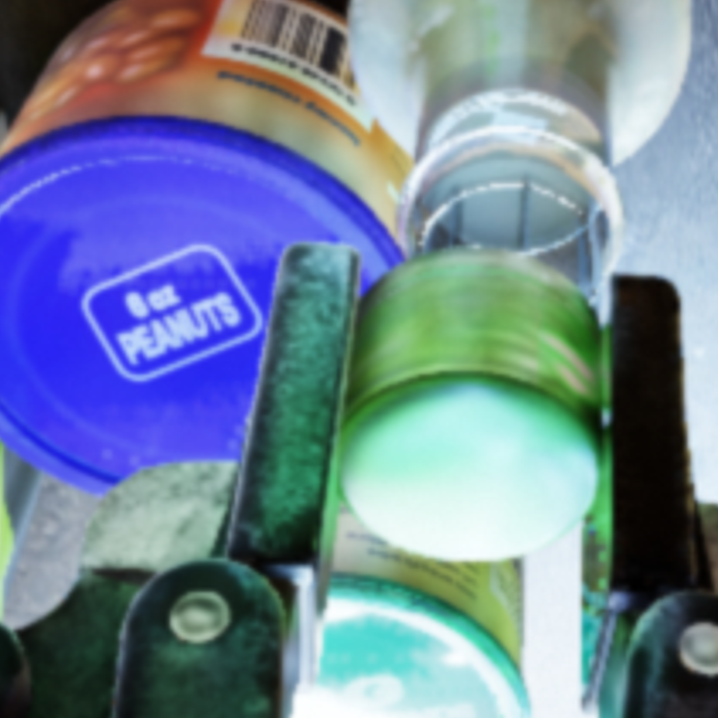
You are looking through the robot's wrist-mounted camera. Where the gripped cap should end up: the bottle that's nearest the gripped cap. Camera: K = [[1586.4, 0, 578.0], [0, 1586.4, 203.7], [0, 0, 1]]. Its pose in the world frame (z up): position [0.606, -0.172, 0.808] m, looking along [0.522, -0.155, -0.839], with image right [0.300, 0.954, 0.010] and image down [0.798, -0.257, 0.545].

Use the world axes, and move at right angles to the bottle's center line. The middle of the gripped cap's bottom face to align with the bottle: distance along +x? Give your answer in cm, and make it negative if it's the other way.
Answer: 0.1
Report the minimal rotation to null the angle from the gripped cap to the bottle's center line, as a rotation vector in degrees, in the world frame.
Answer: [-1, -4, 0]
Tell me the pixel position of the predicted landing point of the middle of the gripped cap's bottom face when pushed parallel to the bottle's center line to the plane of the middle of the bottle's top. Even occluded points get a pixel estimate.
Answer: (477, 324)
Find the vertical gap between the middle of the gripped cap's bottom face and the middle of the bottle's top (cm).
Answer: 0.3 cm
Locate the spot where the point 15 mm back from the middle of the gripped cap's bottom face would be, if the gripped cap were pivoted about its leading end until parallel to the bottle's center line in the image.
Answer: (468, 444)
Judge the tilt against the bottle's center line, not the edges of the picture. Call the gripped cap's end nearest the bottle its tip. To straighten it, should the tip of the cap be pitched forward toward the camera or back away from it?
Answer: The tip should be pitched back away from the camera.
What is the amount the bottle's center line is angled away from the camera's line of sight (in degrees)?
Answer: 37.4°
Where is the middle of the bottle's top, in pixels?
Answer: (506, 325)
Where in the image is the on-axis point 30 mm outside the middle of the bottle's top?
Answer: (496, 536)
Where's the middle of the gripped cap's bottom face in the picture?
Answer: (475, 344)
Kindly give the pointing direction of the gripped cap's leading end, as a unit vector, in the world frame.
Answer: [-0.07, 0.03, -1.00]
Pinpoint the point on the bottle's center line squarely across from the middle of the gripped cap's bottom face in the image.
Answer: (505, 345)
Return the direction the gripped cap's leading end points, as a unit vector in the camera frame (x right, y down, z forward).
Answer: [-0.01, -0.60, 0.80]
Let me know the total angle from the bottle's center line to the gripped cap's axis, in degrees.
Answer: 4.0°
